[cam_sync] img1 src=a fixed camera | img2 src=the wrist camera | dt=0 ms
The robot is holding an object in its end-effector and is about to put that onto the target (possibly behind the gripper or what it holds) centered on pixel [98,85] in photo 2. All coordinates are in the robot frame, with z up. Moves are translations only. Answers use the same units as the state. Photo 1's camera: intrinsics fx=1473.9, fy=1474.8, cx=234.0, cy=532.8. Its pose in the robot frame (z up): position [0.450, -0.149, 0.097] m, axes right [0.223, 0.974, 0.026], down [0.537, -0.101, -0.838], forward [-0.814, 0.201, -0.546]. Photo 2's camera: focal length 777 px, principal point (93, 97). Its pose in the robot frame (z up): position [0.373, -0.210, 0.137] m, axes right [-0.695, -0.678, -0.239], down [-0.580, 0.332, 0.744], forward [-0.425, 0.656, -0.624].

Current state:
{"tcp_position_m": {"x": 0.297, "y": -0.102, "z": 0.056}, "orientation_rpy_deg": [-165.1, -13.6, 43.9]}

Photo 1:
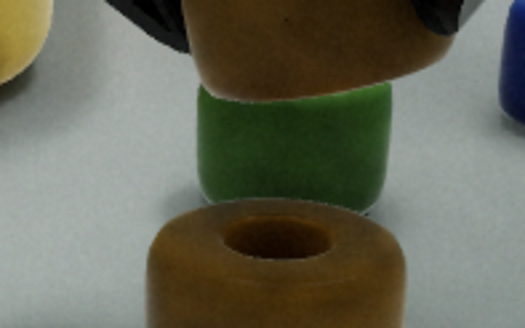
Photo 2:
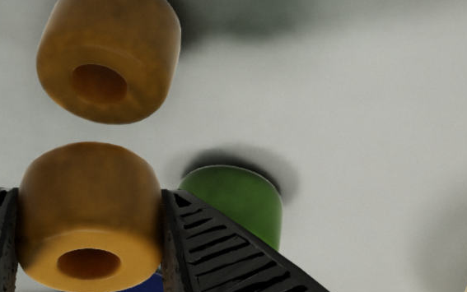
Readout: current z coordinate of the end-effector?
0.056 m
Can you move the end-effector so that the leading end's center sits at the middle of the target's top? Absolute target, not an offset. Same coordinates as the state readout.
{"x": 0.307, "y": -0.109, "z": 0.042}
